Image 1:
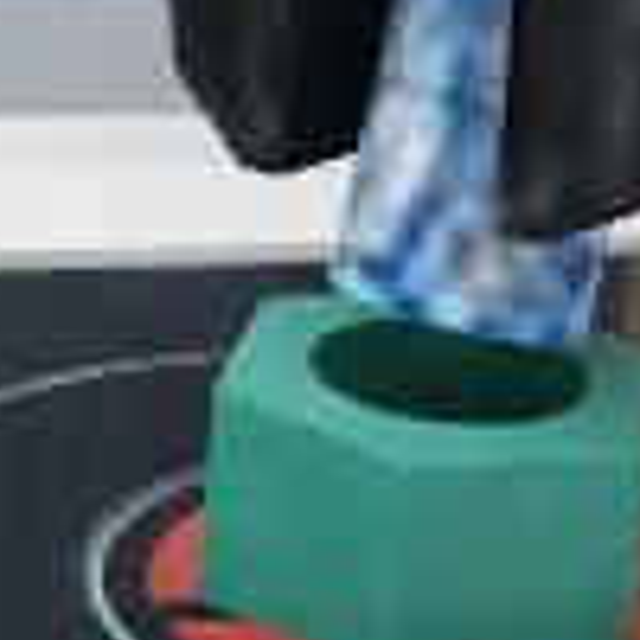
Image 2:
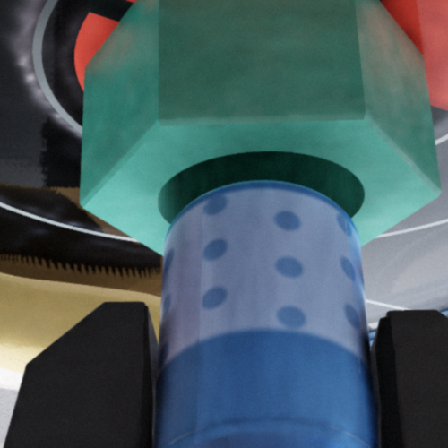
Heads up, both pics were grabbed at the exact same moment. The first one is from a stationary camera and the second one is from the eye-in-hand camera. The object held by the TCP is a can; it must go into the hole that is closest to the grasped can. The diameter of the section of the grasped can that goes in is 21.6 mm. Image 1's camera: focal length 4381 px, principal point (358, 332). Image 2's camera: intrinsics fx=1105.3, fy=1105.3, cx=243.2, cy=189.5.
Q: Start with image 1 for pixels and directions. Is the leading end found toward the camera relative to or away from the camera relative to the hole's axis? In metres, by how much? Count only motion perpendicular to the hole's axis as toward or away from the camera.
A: 0.0000 m

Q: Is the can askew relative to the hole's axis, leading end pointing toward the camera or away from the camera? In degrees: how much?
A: 13.7° toward

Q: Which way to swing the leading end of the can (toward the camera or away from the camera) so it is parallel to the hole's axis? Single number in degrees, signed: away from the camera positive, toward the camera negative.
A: 13.7
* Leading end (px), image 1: (453, 313)
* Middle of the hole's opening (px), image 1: (449, 369)
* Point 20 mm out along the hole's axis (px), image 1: (473, 141)
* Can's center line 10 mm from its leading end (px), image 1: (483, 196)
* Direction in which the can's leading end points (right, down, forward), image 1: [-0.24, 0.96, 0.14]
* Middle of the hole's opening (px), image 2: (261, 202)
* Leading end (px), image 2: (261, 242)
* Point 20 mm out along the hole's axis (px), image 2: (268, 372)
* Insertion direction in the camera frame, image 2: [-0.03, -0.89, 0.46]
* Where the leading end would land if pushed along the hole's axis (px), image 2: (260, 202)
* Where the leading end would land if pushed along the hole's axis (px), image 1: (447, 369)
